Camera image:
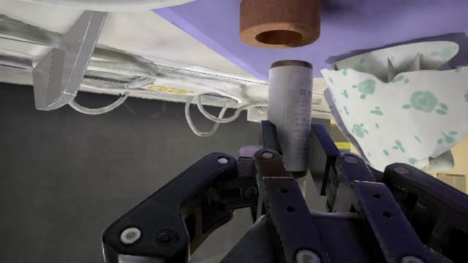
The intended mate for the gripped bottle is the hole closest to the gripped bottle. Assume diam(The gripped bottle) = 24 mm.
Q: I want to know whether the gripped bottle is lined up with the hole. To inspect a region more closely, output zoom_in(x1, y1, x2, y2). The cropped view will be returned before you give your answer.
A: zoom_in(170, 0, 390, 220)
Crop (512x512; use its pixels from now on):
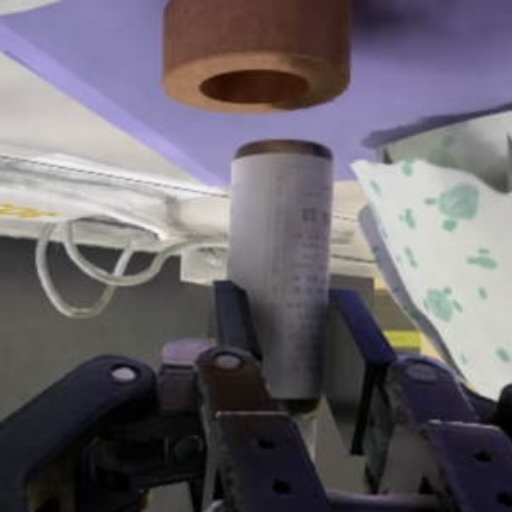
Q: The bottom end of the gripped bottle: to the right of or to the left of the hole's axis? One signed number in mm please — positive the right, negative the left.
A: 7.2
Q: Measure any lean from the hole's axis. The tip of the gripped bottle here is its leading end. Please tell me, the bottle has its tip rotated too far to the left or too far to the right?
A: Too far to the right.
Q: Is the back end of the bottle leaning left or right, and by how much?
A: Left, 1.8°
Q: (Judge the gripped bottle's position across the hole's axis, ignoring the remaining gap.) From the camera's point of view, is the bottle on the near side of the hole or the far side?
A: The far side.
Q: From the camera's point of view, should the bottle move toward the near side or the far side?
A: Toward the near side.
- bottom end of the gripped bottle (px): x=283, y=149
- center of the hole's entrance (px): x=253, y=88
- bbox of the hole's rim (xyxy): [199, 69, 309, 104]
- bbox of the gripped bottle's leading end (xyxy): [234, 136, 333, 160]
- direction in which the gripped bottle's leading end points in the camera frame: [0.05, -1.00, 0.01]
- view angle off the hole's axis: 72.4°
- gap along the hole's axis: 12.8 mm
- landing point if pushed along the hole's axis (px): x=284, y=95
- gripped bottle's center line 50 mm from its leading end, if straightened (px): x=279, y=359
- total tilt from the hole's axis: 1.8°
